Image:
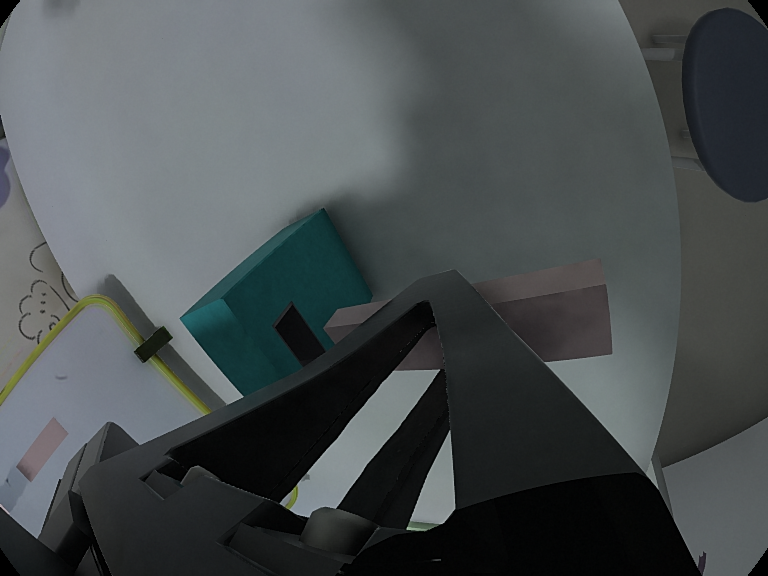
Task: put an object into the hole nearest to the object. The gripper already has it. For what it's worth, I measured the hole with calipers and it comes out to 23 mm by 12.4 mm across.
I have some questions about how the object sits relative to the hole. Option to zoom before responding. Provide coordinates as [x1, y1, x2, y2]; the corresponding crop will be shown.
[260, 150, 660, 550]
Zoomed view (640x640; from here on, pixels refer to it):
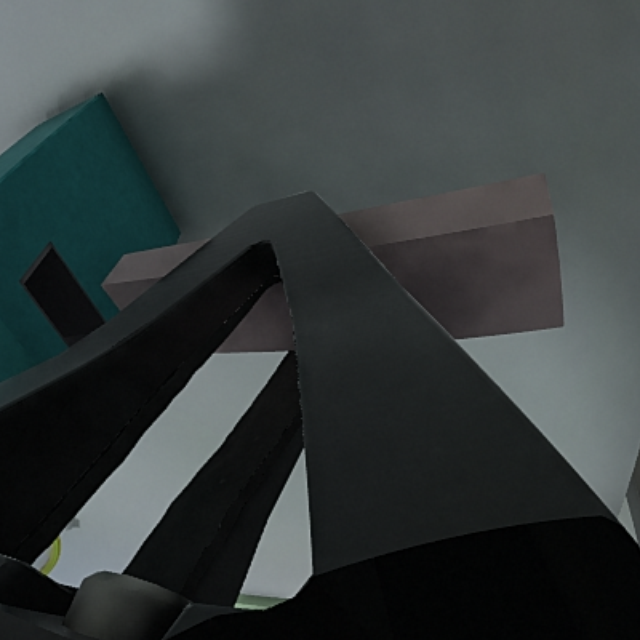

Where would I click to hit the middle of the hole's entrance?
[69, 308]

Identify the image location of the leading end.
[139, 305]

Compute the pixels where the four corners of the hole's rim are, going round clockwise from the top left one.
[52, 246], [109, 328], [88, 369], [23, 284]

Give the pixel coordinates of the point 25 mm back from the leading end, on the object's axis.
[241, 295]

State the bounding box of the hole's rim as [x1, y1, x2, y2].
[23, 246, 109, 369]

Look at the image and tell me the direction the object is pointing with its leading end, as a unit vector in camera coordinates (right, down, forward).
[-0.78, 0.17, 0.61]

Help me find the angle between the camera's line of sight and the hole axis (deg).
49 degrees

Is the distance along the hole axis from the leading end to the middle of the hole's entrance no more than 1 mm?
No

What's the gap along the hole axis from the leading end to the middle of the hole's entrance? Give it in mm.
12.1 mm

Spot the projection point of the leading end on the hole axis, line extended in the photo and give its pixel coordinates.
[116, 297]

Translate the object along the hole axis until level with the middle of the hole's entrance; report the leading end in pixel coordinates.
[93, 315]

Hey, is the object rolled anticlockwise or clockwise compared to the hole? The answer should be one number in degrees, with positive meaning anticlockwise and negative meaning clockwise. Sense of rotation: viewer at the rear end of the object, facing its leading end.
2

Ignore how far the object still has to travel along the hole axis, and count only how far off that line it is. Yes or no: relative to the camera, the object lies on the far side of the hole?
Yes

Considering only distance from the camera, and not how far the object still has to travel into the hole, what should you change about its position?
Move it closer to the camera

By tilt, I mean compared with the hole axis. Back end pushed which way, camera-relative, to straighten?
Away from the camera.

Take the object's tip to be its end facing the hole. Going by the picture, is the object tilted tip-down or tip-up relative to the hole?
tip-up

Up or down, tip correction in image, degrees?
Down 6°

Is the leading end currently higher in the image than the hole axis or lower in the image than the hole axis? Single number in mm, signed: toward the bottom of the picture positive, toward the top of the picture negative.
2.6

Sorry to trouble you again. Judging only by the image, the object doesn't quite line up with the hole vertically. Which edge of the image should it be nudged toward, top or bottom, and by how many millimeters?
Top, 2.6 mm
